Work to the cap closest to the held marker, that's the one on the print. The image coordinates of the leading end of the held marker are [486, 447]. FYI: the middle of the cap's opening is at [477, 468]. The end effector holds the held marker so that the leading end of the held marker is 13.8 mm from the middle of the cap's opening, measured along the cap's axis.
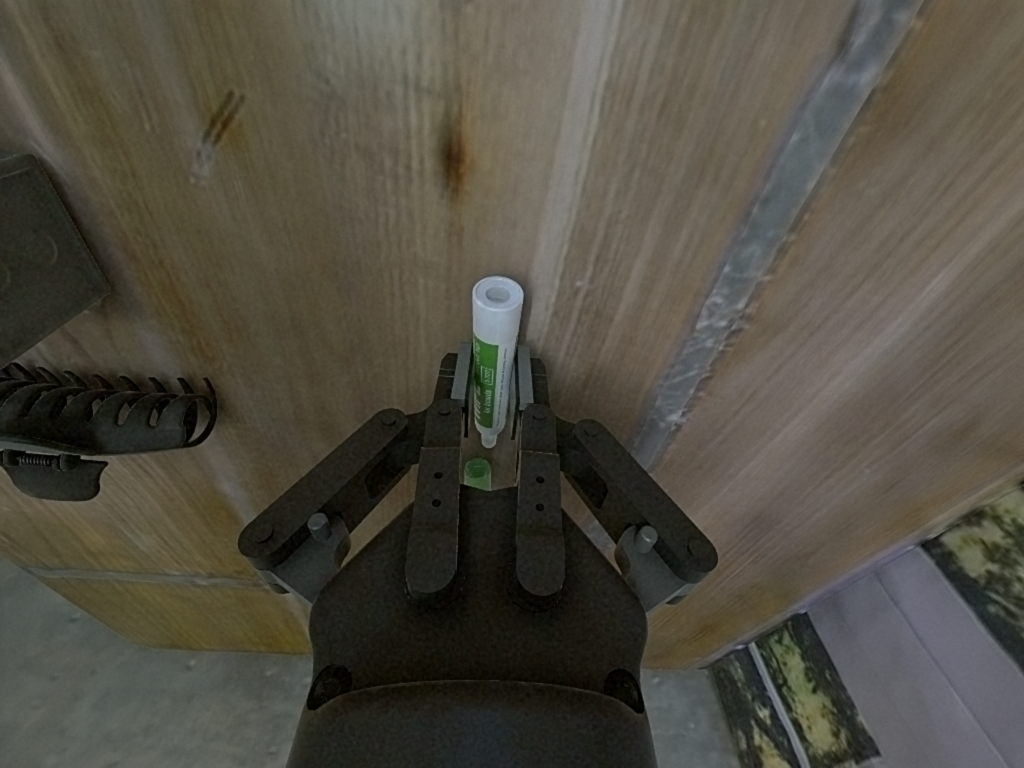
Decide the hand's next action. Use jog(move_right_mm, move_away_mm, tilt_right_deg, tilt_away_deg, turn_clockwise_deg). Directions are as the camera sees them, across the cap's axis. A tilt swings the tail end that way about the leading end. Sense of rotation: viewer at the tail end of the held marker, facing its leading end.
jog(-5.4, -4.4, -1, 11, 0)
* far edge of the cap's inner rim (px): [477, 459]
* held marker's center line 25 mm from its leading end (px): [488, 425]
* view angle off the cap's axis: 36 deg
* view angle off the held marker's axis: 28 deg
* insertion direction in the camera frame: [-0.05, 0.74, 0.68]
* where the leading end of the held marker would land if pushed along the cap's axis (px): [486, 462]
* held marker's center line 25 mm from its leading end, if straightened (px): [487, 418]
